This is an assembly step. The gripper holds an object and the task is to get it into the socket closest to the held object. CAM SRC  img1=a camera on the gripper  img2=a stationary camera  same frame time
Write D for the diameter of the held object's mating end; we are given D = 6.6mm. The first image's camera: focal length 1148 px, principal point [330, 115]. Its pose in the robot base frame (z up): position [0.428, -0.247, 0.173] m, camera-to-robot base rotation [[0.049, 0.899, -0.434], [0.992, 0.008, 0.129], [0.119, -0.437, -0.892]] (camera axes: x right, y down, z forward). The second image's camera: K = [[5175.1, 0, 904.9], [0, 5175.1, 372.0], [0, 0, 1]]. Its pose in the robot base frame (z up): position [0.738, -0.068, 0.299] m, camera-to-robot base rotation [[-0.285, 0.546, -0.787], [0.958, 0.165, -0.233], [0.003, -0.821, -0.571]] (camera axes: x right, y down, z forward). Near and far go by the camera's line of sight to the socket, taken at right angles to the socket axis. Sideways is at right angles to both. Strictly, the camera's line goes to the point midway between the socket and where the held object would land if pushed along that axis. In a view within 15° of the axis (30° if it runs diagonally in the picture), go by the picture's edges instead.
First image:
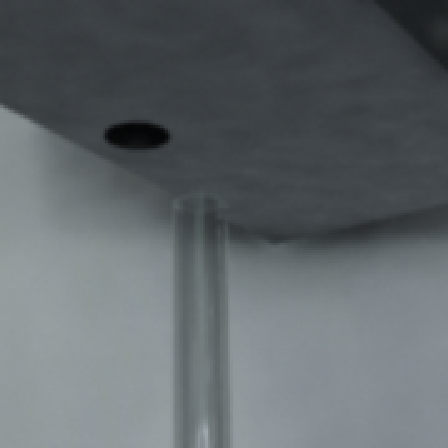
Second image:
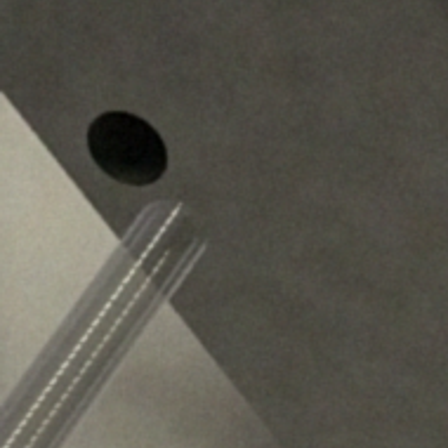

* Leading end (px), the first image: [199, 202]
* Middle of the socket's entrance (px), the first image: [137, 136]
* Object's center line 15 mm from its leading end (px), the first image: [200, 320]
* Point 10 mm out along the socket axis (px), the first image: [135, 211]
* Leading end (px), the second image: [173, 230]
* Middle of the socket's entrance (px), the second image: [127, 148]
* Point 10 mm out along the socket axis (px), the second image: [83, 204]
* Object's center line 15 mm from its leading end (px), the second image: [108, 319]
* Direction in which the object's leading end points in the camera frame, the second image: [0.27, -0.55, 0.79]
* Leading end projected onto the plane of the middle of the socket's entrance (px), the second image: [206, 186]
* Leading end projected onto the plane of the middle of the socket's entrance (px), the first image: [199, 145]
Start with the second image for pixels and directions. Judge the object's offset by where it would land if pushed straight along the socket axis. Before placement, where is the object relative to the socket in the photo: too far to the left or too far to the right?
It's too far to the right.
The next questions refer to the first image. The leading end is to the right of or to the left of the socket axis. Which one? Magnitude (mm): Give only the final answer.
7.8 mm right
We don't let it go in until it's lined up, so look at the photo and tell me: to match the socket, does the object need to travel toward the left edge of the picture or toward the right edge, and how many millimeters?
Toward the left edge, 7.8 mm
